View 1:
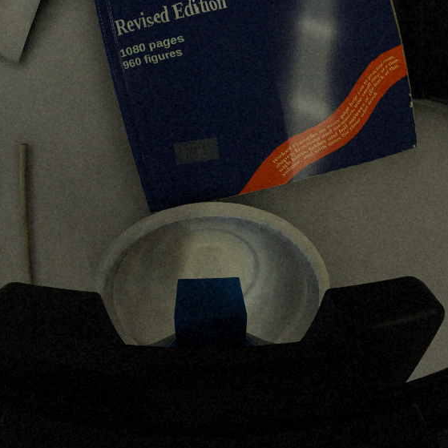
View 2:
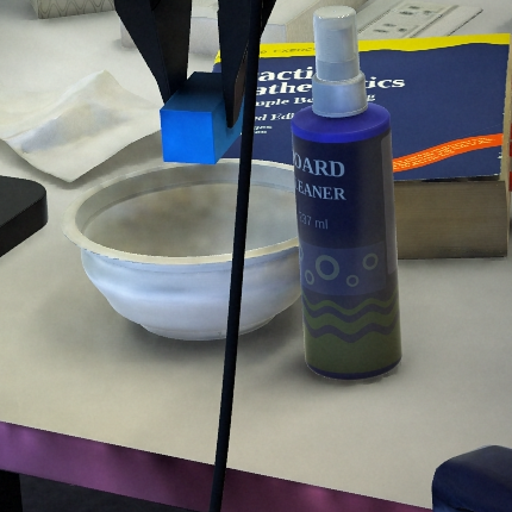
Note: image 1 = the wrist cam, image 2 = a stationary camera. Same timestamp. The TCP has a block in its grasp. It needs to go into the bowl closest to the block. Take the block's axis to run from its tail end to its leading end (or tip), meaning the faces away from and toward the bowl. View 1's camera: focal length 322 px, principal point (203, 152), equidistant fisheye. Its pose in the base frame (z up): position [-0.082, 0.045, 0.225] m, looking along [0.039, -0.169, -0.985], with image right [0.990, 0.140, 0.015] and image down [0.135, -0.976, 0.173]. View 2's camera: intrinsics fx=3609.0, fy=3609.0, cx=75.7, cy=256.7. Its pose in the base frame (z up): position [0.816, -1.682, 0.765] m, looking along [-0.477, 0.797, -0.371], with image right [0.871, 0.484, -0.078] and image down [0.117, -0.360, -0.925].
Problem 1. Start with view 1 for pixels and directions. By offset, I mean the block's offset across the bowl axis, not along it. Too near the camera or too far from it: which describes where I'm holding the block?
Too near the camera.
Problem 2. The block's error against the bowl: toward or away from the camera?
Toward
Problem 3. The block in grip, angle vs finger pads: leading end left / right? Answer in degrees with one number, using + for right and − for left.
-1
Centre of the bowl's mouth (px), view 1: (211, 314)
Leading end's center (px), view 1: (209, 323)
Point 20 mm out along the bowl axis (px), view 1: (212, 335)
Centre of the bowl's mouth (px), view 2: (203, 209)
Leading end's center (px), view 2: (206, 143)
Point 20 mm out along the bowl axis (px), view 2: (200, 174)
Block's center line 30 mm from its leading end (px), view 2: (202, 91)
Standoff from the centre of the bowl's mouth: 31.1 mm
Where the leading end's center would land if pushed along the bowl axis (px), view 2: (210, 196)
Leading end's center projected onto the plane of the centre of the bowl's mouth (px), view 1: (207, 291)
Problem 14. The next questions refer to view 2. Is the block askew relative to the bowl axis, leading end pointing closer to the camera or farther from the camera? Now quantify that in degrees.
Farther, 1 deg
